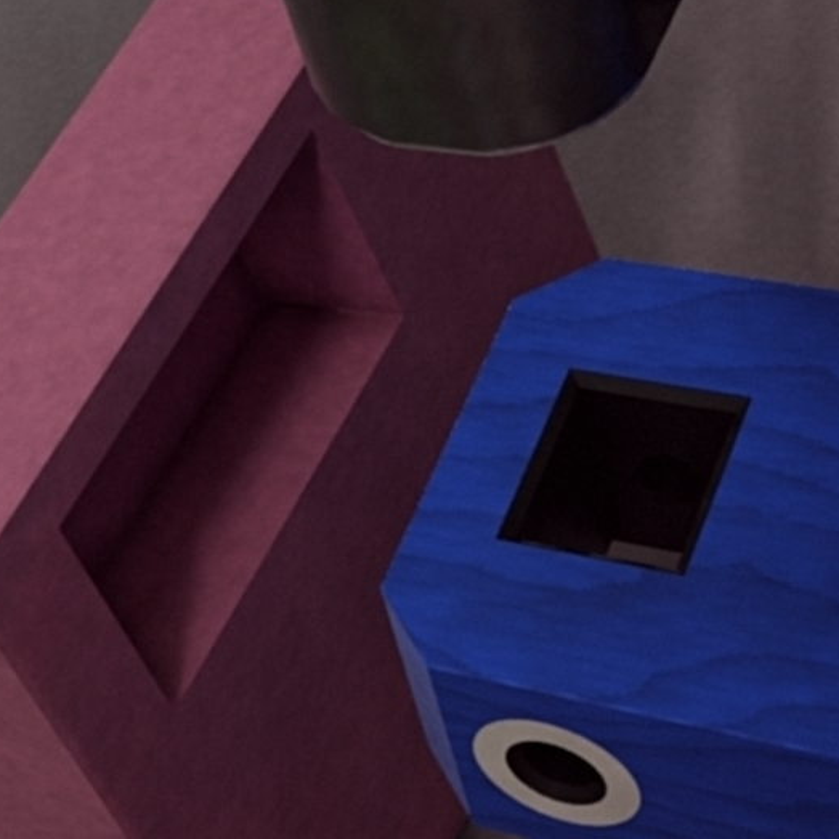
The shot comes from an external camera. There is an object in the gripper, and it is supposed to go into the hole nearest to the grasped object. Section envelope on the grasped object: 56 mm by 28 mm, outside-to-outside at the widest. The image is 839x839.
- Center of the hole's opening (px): (244,414)
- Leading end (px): (470,521)
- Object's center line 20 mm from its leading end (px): (651,555)
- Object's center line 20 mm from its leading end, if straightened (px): (639,548)
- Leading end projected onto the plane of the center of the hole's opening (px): (288,491)

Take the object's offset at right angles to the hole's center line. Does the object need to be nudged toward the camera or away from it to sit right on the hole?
Toward it

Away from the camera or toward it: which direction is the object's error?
Away from the camera.

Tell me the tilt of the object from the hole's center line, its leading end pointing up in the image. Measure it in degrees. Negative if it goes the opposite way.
2

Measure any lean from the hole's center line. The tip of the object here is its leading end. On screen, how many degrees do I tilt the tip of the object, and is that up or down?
2°, down

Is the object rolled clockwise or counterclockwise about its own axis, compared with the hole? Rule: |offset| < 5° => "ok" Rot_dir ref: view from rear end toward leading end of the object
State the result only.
ok

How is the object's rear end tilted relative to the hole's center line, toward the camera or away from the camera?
Away

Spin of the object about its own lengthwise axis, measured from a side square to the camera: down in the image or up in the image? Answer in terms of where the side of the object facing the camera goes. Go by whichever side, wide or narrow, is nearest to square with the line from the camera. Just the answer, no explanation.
Up
